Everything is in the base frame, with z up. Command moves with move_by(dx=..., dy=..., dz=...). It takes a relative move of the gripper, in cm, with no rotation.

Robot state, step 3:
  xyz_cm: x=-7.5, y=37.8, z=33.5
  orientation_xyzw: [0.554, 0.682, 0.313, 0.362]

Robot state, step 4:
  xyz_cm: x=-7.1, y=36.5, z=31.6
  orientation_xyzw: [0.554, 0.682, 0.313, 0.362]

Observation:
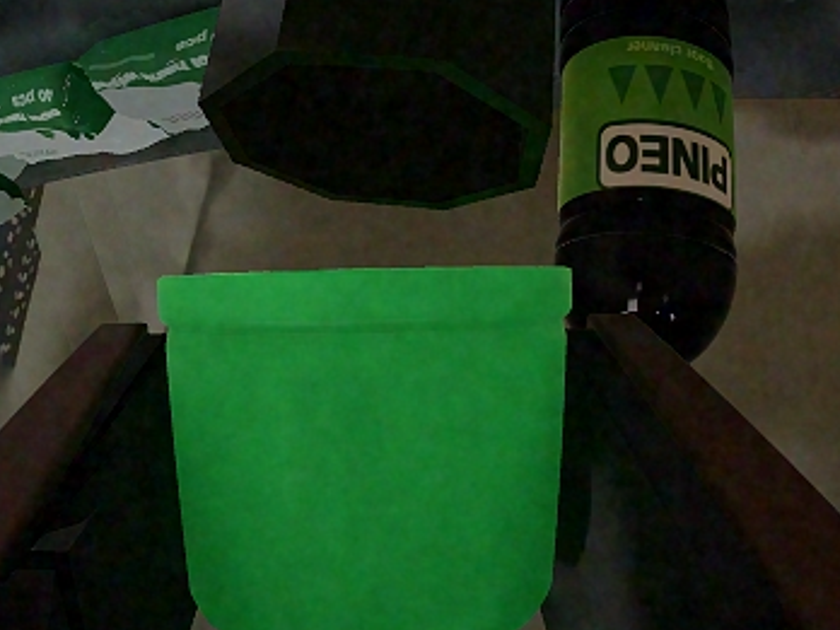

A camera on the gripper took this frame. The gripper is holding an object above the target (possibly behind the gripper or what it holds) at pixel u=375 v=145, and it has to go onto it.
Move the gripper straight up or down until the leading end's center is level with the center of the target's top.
move_by(dx=0.0, dy=0.0, dz=-0.7)
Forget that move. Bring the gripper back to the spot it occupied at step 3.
move_by(dx=-0.4, dy=1.3, dz=1.9)
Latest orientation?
[0.554, 0.682, 0.313, 0.362]
